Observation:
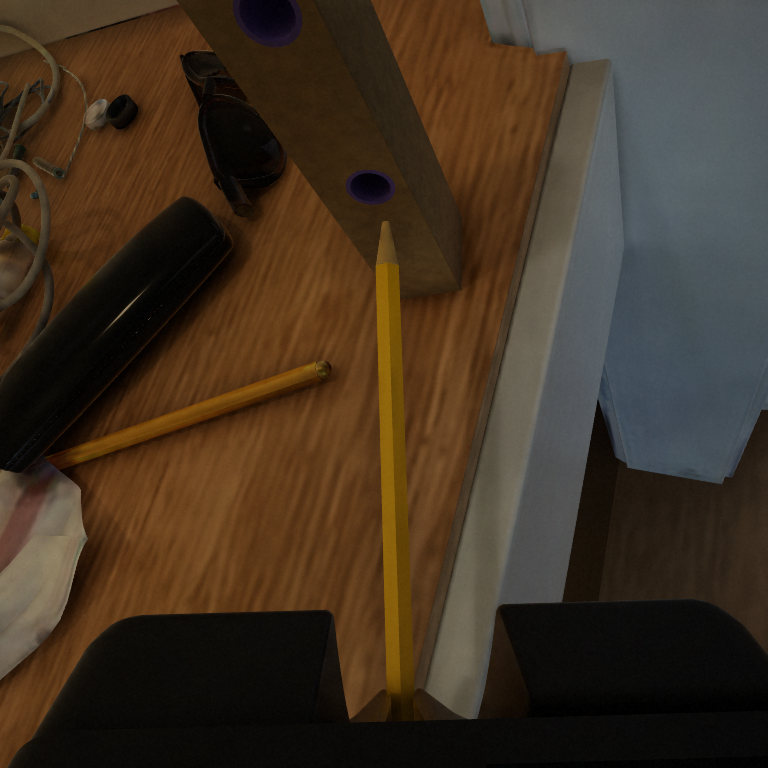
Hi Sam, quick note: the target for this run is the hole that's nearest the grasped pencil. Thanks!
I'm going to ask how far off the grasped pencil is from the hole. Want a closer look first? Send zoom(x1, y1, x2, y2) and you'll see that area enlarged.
zoom(310, 100, 520, 310)
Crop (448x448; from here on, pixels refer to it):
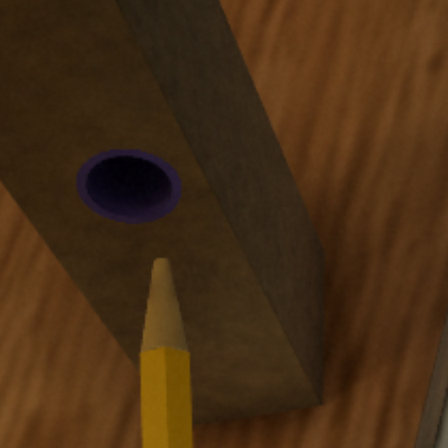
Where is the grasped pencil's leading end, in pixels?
(161, 261)
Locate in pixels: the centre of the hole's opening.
(128, 187)
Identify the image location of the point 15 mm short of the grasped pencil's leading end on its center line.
(164, 361)
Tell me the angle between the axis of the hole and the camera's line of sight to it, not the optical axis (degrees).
49°
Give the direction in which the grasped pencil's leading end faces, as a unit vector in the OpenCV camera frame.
[-0.03, -0.97, 0.24]
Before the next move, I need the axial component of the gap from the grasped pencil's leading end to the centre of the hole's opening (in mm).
11.5 mm
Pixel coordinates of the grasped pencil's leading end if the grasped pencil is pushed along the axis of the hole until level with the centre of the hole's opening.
(166, 195)
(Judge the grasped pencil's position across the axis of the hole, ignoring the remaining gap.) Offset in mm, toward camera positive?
-0.9 mm
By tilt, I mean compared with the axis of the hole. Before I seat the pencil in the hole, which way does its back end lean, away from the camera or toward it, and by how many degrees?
Away from the camera, by 9 degrees.
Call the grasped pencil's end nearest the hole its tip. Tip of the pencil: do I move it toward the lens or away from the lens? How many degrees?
Away from the lens, 9°
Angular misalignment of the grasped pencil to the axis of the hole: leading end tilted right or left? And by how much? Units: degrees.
Left, 6°
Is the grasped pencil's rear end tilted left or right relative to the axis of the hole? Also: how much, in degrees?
Right, 6°
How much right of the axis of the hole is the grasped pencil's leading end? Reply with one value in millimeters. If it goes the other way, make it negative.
5.4
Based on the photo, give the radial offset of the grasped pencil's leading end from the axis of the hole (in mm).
5.5 mm
